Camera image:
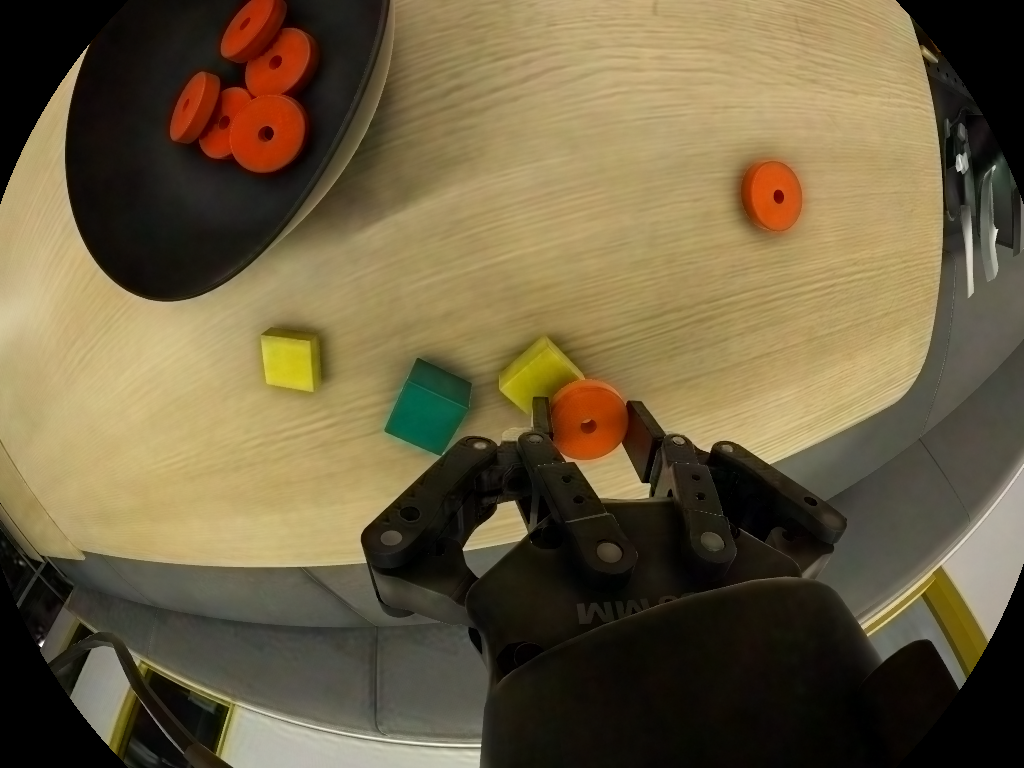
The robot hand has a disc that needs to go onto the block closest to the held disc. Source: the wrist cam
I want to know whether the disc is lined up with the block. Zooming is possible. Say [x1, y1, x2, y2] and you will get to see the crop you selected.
[440, 280, 690, 530]
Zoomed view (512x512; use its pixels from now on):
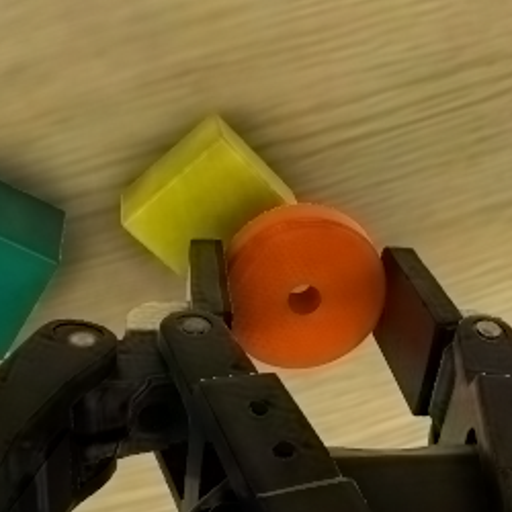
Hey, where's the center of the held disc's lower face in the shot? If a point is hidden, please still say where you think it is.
(297, 278)
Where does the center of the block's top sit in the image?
(214, 224)
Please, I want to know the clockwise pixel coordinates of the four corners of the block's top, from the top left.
(119, 225), (221, 136), (307, 223), (207, 303)
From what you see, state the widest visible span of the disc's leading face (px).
162 px
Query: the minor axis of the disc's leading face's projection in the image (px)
142 px
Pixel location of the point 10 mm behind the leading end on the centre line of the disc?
(305, 298)
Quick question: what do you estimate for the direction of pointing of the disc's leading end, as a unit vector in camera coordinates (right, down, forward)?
[0.01, -0.37, 0.93]
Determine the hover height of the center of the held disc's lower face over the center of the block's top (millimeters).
12 mm
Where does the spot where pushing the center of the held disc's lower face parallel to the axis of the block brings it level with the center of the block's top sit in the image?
(288, 251)
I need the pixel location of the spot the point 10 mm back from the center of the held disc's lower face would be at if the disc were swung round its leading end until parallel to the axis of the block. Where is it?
(306, 303)
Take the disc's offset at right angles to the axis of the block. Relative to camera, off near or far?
Far
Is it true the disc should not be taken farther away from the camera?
Yes
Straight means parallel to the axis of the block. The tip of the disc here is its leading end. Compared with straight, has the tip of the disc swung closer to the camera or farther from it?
farther
